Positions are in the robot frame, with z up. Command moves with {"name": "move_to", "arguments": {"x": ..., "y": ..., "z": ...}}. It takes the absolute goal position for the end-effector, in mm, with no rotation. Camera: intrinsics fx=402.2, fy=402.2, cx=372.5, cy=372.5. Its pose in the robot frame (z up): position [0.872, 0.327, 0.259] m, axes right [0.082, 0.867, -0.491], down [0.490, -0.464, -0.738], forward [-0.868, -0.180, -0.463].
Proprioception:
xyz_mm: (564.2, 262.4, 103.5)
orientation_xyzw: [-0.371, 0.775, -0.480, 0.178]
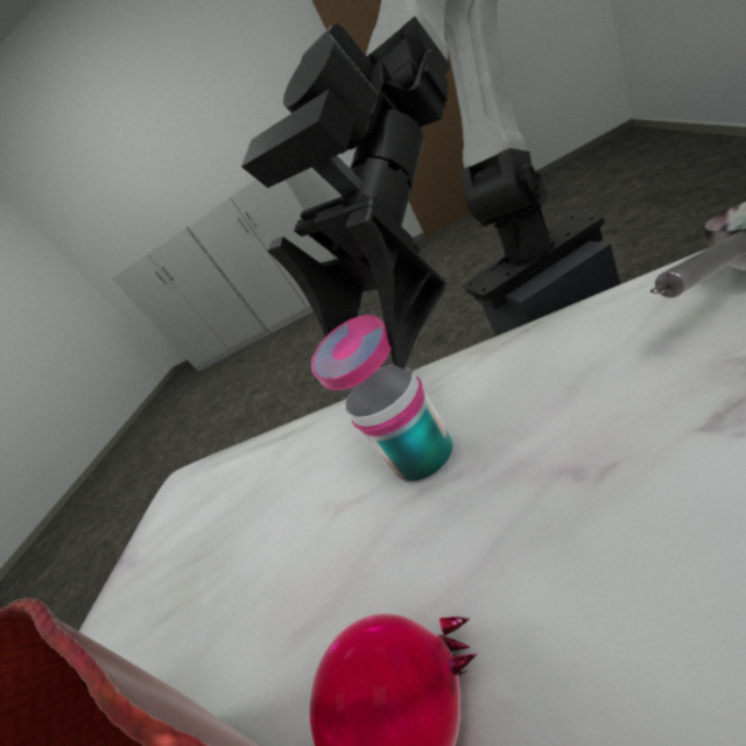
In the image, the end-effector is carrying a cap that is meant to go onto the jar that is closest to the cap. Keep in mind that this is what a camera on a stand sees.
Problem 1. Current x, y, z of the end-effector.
(564.2, 262.4, 103.5)
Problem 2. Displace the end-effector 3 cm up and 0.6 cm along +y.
{"name": "move_to", "arguments": {"x": 564.2, "y": 268.4, "z": 133.5}}
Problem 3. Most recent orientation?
[-0.371, 0.775, -0.480, 0.178]
